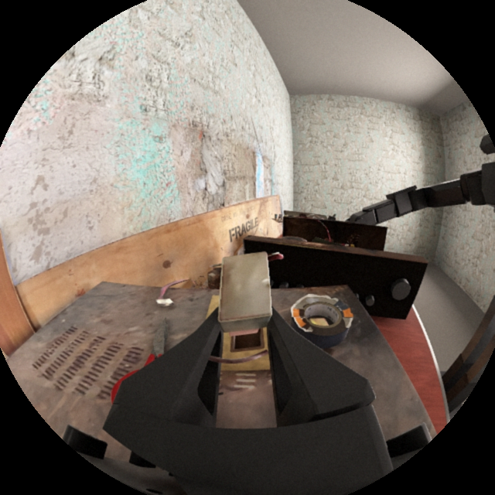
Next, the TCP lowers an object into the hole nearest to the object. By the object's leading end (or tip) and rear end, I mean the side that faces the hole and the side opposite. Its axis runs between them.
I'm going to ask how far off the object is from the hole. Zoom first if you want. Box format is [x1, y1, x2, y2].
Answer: [160, 230, 310, 380]
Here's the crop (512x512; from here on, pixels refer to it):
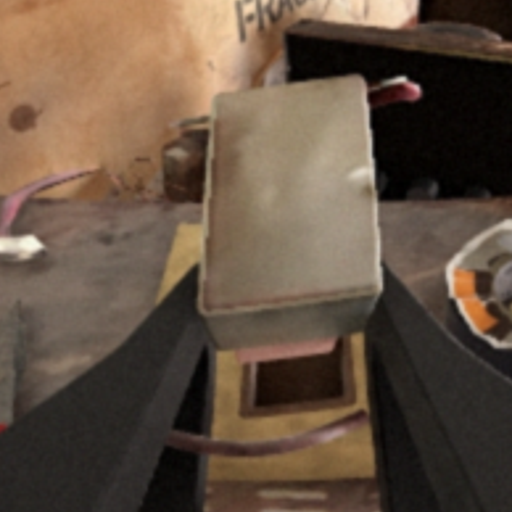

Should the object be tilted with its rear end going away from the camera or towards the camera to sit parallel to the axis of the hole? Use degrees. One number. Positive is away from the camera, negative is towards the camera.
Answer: 34

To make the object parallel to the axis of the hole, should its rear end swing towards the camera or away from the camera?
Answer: Away

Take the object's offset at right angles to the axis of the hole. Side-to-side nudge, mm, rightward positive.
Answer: 2.3 mm

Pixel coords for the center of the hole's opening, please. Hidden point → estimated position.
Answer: [298, 348]

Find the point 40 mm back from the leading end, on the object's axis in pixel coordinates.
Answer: [279, 212]

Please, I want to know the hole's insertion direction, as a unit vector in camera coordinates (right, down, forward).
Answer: [0.03, 0.95, 0.32]

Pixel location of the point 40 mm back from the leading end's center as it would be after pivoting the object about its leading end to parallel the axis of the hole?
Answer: [278, 123]

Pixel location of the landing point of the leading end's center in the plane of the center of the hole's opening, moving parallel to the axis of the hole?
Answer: [289, 357]
